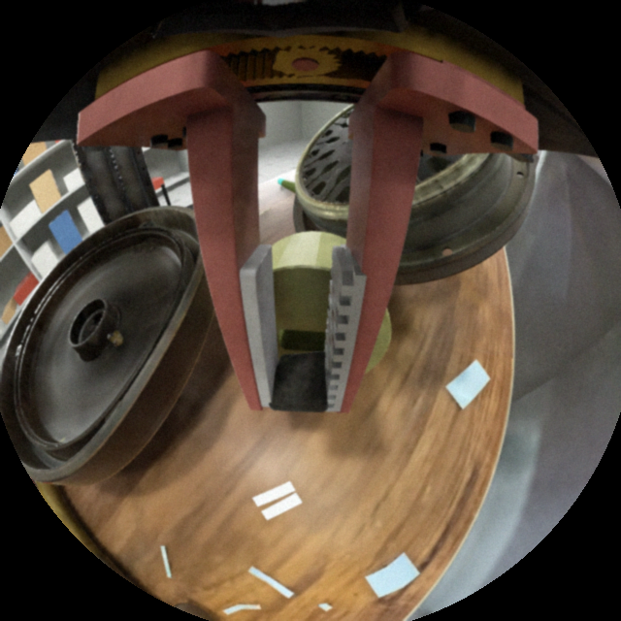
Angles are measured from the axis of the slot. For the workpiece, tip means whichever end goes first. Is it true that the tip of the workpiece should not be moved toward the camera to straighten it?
No
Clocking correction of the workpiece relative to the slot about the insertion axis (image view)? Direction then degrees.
CW 8 deg
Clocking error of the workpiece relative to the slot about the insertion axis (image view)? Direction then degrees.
CCW 8 deg
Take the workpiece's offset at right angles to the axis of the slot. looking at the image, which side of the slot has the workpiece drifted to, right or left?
left
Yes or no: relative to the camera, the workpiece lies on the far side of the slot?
No
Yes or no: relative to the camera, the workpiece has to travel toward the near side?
No
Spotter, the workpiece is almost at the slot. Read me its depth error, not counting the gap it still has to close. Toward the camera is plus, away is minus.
+2 mm
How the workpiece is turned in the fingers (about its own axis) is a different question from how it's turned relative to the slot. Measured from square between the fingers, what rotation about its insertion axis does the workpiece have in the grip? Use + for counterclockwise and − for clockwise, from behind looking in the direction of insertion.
9°
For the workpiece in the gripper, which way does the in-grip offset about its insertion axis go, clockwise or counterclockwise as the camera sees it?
counterclockwise
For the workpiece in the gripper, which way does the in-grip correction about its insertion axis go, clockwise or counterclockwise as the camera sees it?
clockwise
